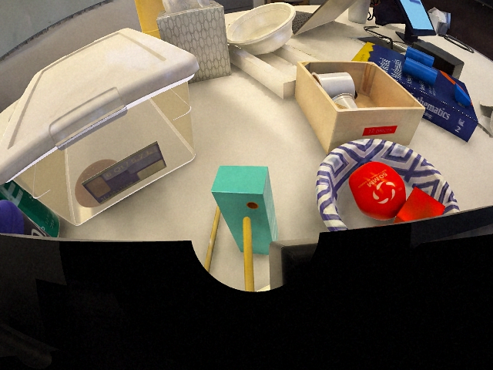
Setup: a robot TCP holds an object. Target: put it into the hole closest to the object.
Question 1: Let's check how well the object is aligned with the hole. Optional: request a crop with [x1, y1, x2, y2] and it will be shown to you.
[180, 170, 280, 270]
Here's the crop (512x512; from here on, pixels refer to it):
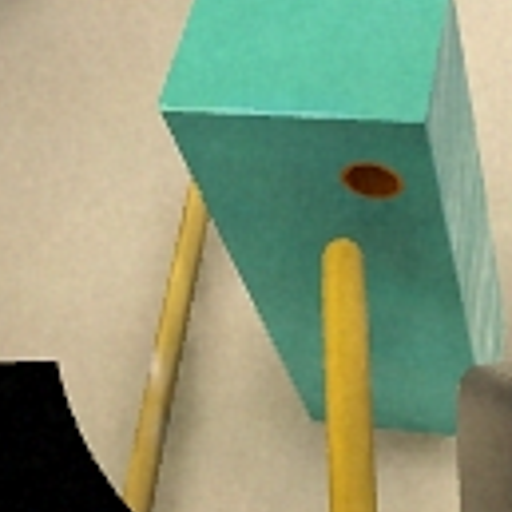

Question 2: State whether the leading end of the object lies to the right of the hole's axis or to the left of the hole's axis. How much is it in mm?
1.7 mm left

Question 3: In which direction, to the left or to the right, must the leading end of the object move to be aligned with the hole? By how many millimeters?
1.7 mm right

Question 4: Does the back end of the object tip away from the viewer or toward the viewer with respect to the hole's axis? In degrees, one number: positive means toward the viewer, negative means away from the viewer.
2

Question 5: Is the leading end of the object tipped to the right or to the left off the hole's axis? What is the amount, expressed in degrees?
13° left

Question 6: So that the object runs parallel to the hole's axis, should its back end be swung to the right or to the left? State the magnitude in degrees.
13° left

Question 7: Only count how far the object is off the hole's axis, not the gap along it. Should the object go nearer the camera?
Yes

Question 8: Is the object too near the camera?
No
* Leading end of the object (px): (342,246)
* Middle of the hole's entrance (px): (372,181)
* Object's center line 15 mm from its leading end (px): (347,367)
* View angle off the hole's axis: 57°
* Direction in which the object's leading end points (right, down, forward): [-0.03, -0.78, 0.62]
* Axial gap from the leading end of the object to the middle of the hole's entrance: 6.5 mm
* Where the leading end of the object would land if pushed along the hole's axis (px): (353,198)
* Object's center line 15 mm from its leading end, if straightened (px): (315,365)
